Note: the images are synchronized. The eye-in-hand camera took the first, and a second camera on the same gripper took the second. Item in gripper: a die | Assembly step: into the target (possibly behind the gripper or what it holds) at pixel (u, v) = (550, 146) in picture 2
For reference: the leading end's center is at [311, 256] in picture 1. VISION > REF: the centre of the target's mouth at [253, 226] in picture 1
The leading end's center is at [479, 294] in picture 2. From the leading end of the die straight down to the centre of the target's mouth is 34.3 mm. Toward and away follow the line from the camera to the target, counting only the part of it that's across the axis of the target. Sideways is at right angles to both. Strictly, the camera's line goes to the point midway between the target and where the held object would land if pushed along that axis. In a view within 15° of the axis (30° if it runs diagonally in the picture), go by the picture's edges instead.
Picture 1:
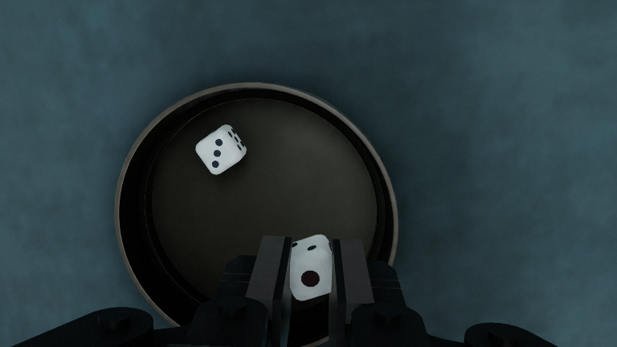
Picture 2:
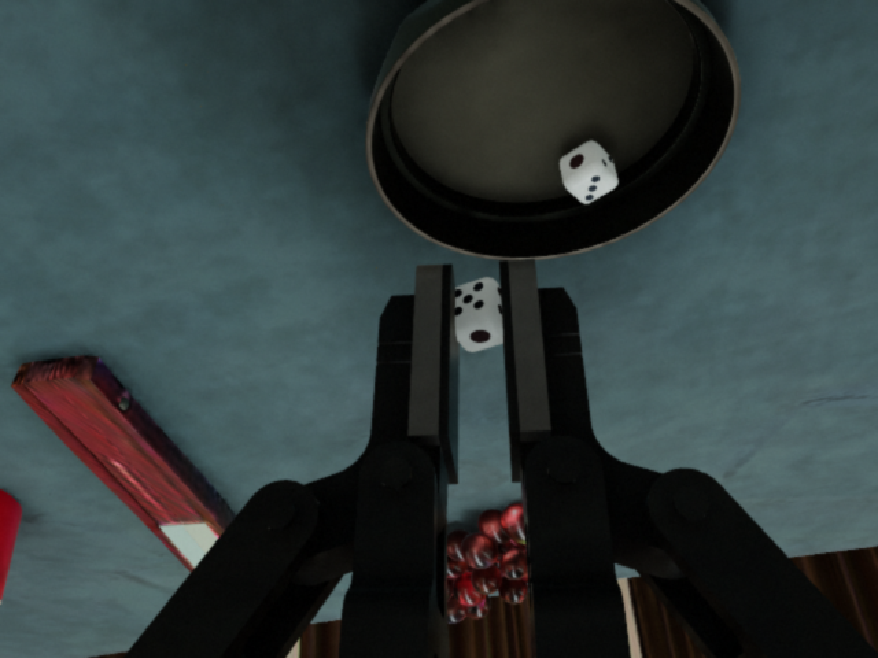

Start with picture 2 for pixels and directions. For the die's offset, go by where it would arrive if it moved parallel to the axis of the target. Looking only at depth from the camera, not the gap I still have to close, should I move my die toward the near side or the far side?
Toward the near side.

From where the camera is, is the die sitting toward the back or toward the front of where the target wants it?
back

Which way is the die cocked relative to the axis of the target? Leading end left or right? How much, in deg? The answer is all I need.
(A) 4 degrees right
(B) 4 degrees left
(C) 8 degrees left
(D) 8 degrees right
A

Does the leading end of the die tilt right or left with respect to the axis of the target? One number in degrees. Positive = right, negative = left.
4

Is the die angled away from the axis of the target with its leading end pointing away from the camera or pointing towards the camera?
Away

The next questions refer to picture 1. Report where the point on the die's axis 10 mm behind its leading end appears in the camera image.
[310, 276]

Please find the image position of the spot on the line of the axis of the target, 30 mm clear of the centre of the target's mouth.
[232, 265]

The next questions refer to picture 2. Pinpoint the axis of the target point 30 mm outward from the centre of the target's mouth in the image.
[571, 250]

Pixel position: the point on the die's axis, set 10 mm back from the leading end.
[480, 332]

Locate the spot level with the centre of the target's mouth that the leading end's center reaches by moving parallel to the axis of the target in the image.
[465, 174]

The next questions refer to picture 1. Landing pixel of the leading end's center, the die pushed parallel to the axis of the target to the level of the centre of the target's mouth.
[322, 212]

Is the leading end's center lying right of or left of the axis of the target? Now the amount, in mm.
16.7 mm right

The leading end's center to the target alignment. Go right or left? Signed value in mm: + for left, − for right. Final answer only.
16.7
